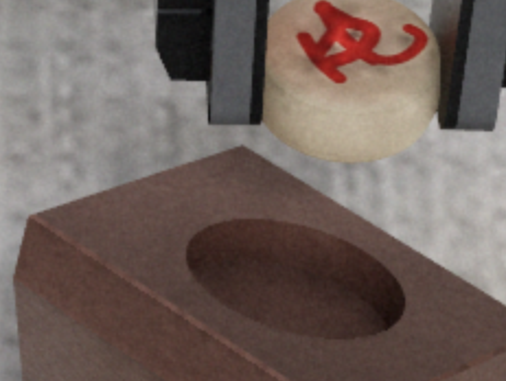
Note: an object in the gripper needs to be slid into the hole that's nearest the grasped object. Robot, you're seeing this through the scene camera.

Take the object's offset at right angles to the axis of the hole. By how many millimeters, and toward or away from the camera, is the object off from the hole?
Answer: 3 mm away from the camera.
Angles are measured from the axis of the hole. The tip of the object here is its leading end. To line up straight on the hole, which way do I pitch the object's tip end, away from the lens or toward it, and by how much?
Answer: Toward the lens, 18°
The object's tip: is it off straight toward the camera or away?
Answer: Away, by 18°.
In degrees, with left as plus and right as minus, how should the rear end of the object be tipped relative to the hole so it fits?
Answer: -7°
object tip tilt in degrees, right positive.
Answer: 7
